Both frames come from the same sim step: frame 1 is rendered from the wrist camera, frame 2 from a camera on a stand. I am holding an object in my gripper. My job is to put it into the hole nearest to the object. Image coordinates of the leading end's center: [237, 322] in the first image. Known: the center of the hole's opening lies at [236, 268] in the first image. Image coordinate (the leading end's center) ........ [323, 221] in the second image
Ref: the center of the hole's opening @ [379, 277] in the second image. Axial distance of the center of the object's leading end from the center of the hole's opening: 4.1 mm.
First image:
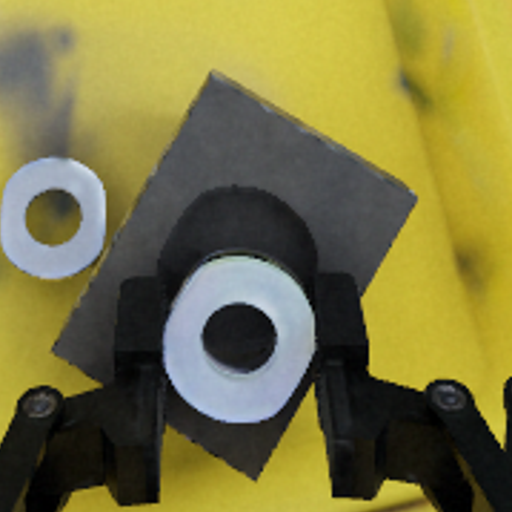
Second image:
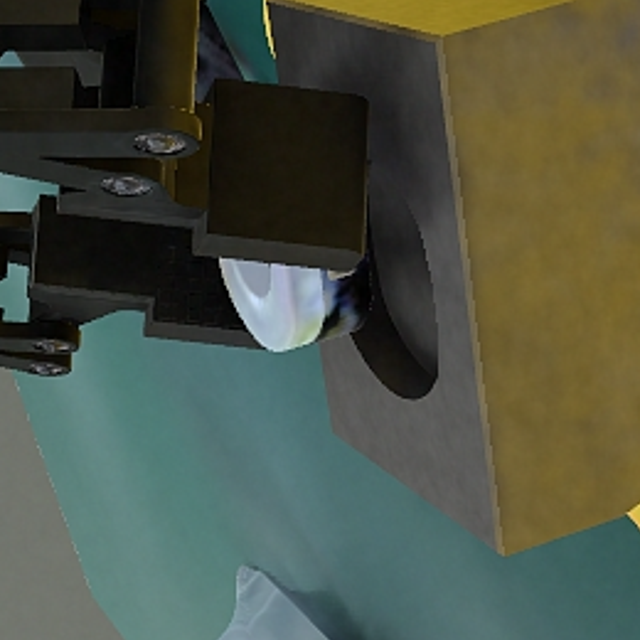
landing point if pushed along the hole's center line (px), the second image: [354, 212]
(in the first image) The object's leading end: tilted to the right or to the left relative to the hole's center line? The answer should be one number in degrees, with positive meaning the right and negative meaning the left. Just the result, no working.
-0.7
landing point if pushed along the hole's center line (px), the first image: [237, 315]
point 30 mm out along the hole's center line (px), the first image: [239, 322]
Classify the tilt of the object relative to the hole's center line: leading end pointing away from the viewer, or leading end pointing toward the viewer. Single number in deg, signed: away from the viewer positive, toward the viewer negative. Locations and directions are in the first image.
-0.5
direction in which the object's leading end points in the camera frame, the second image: [0.94, -0.28, 0.19]
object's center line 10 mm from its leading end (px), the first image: [239, 343]
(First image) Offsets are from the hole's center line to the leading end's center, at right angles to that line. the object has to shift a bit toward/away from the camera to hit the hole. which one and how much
toward, 9 mm
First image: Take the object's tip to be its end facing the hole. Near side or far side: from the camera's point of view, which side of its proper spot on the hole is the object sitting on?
Far side
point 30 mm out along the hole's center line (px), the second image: [146, 347]
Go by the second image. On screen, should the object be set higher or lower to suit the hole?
lower
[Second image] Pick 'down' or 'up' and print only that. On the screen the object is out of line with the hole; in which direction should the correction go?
down
